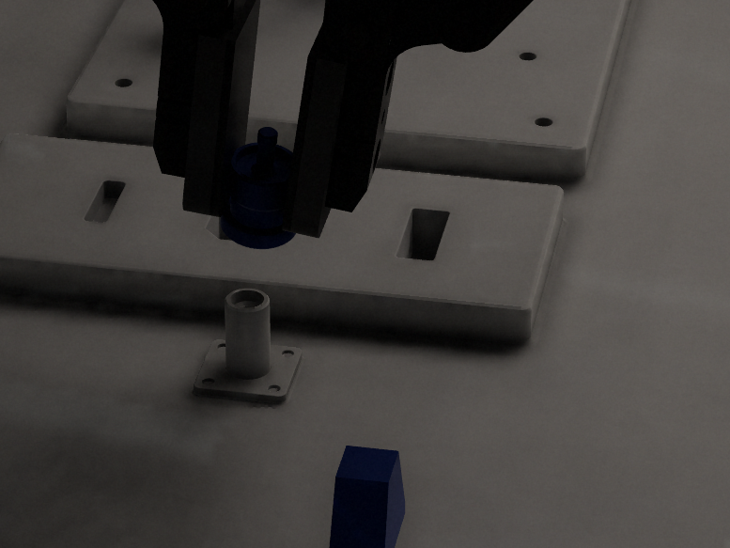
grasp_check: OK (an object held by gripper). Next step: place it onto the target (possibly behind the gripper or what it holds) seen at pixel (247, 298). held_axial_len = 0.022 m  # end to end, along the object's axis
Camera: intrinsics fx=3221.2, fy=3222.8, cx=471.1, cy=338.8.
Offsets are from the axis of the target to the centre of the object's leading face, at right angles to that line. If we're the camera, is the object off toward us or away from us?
away from us

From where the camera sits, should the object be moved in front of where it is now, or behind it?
in front

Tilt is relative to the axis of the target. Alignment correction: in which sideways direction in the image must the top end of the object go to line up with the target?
Left

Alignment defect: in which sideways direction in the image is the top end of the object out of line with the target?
Right

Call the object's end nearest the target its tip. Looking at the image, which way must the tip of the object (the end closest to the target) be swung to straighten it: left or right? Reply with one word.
right

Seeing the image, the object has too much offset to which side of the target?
The right

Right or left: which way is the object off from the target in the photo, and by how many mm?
Right, 2.3 mm

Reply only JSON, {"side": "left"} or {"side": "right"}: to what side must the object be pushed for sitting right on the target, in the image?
{"side": "left"}

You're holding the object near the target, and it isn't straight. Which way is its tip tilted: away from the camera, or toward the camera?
away

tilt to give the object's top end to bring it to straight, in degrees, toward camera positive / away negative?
-9°

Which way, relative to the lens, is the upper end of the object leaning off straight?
Toward the lens
